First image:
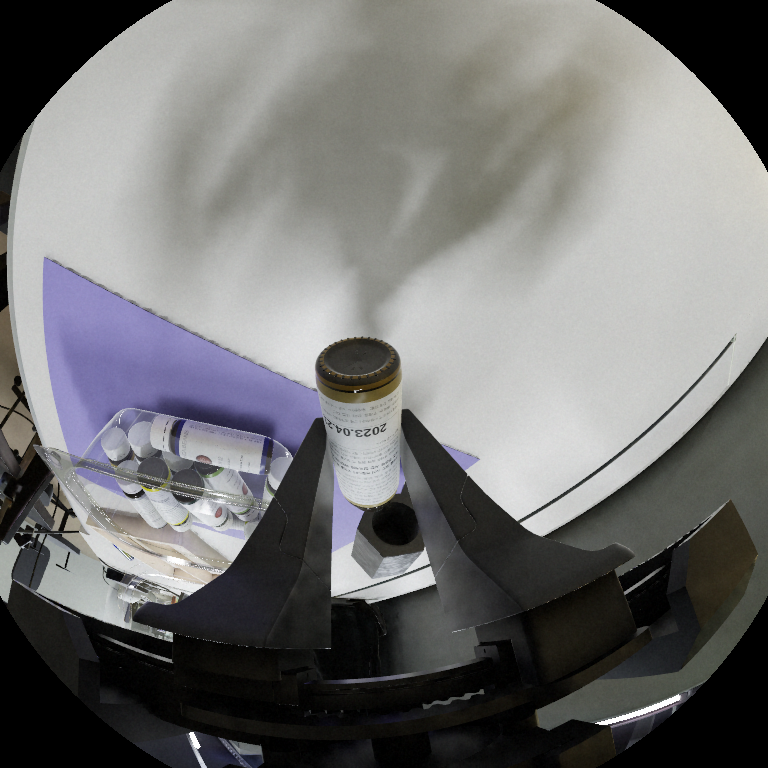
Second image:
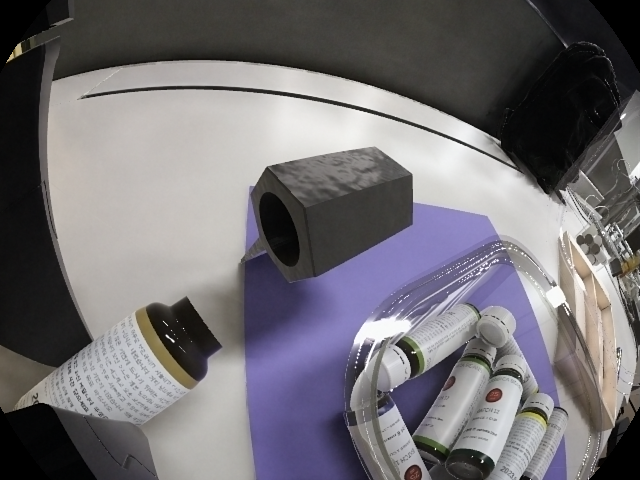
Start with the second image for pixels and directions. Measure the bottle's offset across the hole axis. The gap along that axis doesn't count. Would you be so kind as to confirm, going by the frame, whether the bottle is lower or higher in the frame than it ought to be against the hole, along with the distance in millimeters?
Lower, 15.5 mm

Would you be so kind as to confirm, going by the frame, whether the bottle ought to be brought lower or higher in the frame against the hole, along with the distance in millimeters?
Higher, 15.5 mm

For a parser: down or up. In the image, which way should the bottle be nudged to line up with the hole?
up

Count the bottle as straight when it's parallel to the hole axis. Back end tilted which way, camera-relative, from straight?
Toward the camera.

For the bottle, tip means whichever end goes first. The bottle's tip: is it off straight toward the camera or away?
Away, by 1.7°.

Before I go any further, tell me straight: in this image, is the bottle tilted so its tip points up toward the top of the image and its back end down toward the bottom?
Yes

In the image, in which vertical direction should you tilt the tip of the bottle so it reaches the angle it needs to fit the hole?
Down

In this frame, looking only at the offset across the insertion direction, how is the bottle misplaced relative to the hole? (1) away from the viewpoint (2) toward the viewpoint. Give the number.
2

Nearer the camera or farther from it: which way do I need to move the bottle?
Farther from it.
